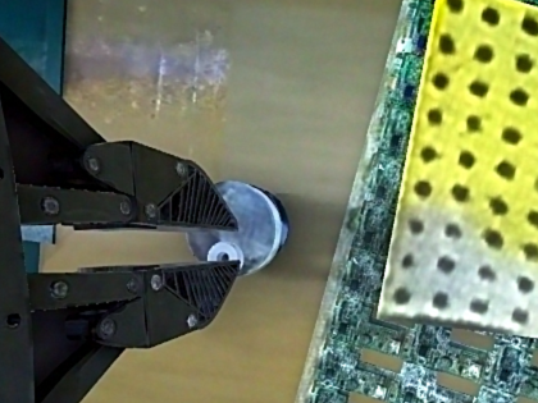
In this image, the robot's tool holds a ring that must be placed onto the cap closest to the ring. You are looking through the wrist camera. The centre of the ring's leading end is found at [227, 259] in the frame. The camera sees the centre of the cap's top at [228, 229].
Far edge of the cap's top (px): [184, 227]
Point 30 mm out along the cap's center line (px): [195, 224]
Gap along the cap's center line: 5.1 mm
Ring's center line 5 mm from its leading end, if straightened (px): [222, 259]
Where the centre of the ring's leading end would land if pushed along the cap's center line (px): [232, 258]
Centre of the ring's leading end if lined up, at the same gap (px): [223, 228]

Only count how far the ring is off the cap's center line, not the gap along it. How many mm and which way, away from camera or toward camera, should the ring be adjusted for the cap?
2.1 mm away from the camera.

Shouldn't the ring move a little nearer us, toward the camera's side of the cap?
No
